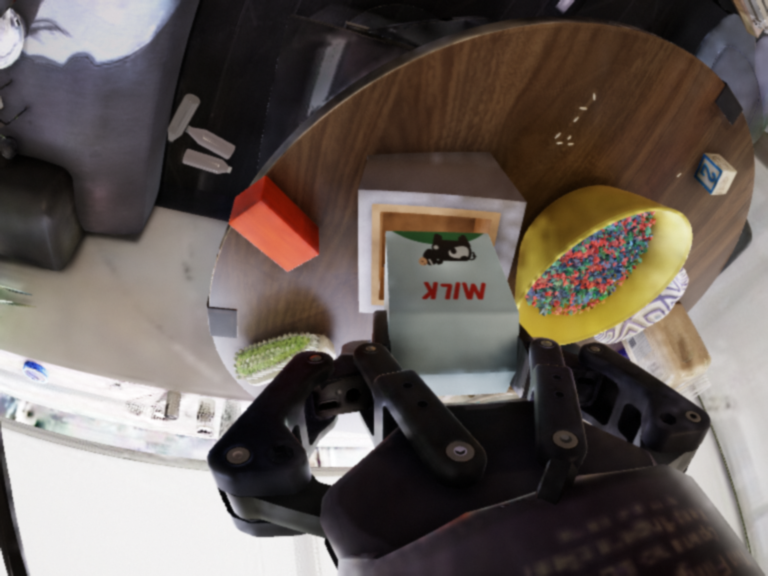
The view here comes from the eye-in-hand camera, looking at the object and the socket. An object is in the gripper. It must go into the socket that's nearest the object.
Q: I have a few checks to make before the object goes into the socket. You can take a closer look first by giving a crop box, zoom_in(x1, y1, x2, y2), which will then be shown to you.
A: zoom_in(320, 160, 590, 430)
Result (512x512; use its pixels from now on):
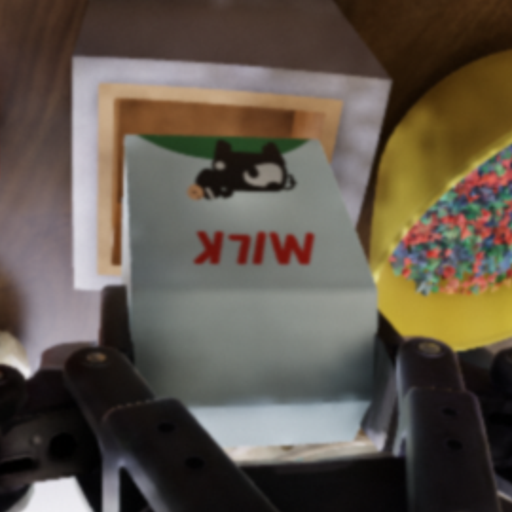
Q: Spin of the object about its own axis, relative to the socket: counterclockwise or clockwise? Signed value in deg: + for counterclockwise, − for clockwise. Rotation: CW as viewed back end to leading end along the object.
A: 0
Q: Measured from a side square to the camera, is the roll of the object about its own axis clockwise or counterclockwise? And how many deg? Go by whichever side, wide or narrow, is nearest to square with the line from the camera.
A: Clockwise, 14°
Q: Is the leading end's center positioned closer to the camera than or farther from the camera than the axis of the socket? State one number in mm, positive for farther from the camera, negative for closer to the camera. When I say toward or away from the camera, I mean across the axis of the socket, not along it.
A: 1.0
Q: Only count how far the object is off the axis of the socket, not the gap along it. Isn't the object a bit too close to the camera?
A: No
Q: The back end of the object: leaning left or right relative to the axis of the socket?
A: Right
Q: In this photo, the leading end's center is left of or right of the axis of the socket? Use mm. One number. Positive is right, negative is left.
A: 0.1
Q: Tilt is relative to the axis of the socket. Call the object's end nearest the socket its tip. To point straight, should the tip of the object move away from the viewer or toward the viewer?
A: away
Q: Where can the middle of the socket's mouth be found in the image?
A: (212, 193)
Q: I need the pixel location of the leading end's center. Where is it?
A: (214, 209)
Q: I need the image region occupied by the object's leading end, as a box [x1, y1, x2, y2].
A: [120, 133, 320, 271]
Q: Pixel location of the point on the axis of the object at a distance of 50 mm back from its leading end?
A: (238, 352)
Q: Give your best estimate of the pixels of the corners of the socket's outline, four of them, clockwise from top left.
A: (114, 97), (327, 112), (292, 274), (109, 265)
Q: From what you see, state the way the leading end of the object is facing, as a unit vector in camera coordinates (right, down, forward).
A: [-0.02, -0.69, 0.72]
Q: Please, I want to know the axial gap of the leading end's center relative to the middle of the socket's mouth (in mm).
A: 6.7 mm
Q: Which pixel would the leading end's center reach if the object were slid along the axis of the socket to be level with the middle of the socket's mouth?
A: (212, 196)
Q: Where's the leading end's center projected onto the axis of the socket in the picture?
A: (213, 206)
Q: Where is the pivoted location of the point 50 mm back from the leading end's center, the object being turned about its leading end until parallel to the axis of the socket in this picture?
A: (227, 334)
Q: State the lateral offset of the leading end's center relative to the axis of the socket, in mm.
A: 1.0 mm
